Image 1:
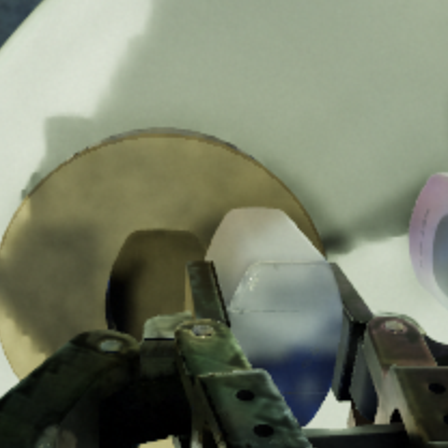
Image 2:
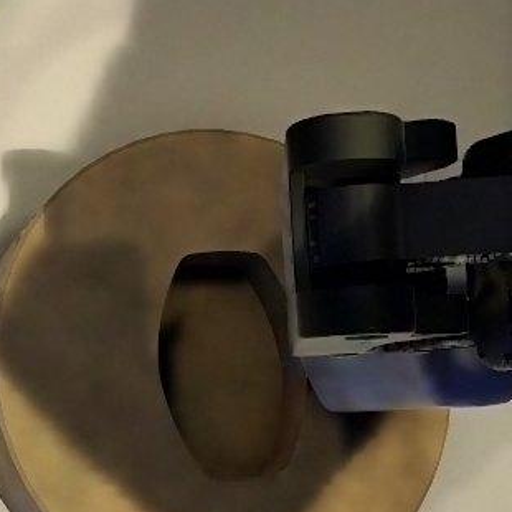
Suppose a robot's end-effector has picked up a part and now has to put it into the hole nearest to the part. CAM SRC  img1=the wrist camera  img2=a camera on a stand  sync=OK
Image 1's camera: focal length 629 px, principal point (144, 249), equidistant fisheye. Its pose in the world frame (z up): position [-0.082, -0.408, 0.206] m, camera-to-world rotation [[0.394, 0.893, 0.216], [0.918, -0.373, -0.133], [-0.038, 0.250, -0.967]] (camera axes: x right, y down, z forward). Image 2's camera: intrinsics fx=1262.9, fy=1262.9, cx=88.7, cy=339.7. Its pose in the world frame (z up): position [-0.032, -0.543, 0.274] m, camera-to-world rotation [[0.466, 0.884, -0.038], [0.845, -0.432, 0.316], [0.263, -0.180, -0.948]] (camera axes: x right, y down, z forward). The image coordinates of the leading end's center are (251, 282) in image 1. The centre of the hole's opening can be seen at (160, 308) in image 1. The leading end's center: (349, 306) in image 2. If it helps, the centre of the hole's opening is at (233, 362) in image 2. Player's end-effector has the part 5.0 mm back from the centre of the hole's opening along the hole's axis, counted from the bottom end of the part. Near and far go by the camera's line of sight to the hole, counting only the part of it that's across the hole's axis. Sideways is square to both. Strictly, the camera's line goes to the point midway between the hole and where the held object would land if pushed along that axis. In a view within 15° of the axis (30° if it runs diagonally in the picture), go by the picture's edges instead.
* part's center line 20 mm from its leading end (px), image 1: (264, 313)
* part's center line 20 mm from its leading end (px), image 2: (401, 296)
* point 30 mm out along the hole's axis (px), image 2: (292, 337)
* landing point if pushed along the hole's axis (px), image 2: (339, 311)
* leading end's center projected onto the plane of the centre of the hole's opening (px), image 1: (249, 277)
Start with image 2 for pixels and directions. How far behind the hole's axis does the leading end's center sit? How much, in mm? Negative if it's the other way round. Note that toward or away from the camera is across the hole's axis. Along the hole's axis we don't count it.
28
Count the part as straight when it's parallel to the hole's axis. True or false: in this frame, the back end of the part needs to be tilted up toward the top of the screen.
True
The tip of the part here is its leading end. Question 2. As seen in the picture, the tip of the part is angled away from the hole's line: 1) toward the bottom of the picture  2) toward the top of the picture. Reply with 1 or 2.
2
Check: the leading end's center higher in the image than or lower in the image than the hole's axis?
higher
